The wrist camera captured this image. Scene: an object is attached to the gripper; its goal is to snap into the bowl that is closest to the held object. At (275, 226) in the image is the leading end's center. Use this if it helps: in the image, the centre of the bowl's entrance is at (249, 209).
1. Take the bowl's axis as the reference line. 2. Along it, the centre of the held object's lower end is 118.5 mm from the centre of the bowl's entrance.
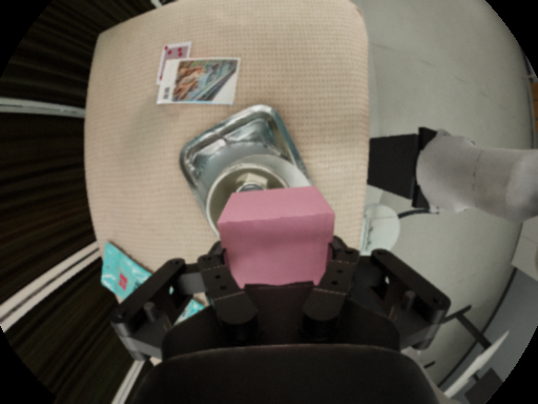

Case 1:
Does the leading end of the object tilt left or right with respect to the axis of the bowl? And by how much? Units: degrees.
0°

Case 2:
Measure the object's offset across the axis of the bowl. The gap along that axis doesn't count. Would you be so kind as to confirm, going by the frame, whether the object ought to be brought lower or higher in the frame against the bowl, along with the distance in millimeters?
Lower, 16.9 mm

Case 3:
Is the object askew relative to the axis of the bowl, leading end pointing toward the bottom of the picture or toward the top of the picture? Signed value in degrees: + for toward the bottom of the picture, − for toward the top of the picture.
-8

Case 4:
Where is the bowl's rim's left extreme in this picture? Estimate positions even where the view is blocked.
(208, 209)

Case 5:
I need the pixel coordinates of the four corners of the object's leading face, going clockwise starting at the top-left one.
(230, 190), (315, 185), (313, 255), (241, 259)

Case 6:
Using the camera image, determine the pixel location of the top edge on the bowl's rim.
(248, 167)

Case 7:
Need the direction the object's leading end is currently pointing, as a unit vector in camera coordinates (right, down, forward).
[0.00, -0.36, 0.93]

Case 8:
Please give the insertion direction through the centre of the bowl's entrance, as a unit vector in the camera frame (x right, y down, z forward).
[-0.01, -0.23, 0.97]

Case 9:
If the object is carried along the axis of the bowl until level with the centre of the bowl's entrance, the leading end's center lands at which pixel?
(272, 198)

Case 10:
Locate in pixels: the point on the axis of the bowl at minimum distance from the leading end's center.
(238, 242)
